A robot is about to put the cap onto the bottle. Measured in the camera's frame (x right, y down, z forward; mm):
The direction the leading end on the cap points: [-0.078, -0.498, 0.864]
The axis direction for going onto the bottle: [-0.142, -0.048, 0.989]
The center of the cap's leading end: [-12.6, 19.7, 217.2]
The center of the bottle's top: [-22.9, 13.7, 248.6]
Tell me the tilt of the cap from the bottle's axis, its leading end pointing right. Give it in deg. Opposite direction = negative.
2.8
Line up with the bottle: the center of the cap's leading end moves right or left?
Left
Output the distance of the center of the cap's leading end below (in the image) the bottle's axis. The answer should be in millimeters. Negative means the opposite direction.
4.5
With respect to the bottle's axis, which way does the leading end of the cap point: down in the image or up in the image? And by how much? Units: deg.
Up, 27.1°
